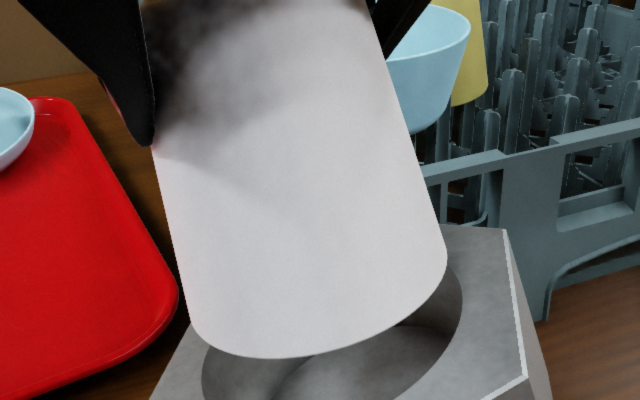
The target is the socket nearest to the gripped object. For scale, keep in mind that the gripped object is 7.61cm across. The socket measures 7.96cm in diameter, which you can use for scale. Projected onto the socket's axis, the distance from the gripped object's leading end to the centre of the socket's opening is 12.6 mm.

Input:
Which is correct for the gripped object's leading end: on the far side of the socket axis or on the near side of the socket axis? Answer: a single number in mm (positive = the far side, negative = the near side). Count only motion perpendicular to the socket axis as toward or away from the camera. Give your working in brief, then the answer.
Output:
Leading end at [316, 274], socket at [326, 324]
Gap along the axis ≈ 12.6 mm
Pushed straight in, it lands at [331, 307]
Its miss has a component of 12.9 px to the far side
Scale that way ≈ 1.91 px/mm
Offset = 12.9 / 1.91 = 6.8 mm
=> 6.8
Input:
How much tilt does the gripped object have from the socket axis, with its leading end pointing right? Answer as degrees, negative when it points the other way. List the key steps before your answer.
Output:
Leading end at [316, 274]
50 mm back along its center line: [272, 113]
If it were straight, that would be at [247, 122]
The difference has a component of 26.9 px right
At about 3.83 px/mm, that's 26.9 / 3.83 = 7.0 mm
Its rear end leans asin(7.0 / 50) = 8° that way, so its leading end points left
=> -8
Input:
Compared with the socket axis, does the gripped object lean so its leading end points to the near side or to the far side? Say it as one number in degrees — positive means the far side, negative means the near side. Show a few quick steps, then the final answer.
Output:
If it were straight, the gripped object would be seen about 60° from end-on
It's seen about 60° from end-on
Its rear end leans 60 - 60 = 0°
=> 0
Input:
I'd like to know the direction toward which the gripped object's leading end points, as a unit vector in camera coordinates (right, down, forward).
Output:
[0.23, 0.89, 0.39]
